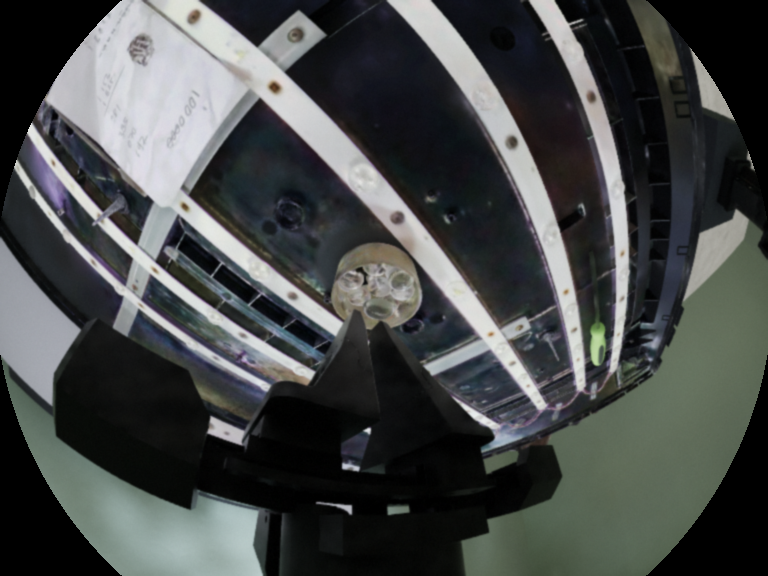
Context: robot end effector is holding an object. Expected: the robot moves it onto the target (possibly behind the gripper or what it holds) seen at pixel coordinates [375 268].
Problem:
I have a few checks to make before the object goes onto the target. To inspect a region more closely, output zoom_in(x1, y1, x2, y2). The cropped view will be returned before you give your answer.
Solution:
zoom_in(320, 240, 430, 350)
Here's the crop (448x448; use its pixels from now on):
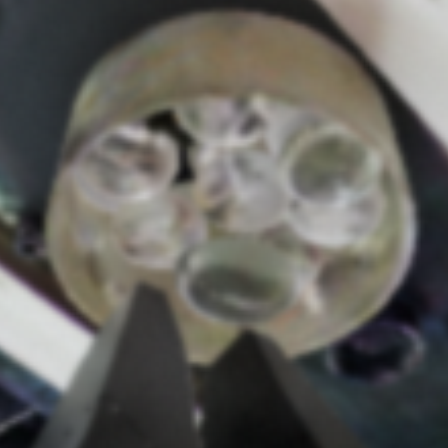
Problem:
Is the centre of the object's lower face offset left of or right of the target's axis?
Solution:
Right
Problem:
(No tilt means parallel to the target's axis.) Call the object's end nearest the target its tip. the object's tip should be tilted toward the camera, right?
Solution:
no
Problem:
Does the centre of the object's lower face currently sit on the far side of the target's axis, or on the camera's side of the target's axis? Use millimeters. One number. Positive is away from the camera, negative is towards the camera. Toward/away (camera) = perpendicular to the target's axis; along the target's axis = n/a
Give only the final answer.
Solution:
0
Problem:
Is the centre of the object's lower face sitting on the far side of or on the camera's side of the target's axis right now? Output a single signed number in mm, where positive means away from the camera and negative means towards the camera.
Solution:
0
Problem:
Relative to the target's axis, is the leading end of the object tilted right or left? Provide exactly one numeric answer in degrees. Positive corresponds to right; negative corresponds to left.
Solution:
8
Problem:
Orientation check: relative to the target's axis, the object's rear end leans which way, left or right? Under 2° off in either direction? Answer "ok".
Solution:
Left
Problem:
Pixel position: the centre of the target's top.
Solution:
(227, 116)
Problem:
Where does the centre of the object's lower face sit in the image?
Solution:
(238, 274)
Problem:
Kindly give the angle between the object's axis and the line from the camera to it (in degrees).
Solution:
57°
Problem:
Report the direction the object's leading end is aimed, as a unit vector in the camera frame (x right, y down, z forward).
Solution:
[0.10, -0.79, 0.60]
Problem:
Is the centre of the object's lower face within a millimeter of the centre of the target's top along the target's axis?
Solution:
No
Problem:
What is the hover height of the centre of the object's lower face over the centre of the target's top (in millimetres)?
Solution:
32 mm
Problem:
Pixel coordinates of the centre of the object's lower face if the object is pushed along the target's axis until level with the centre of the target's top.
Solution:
(234, 116)
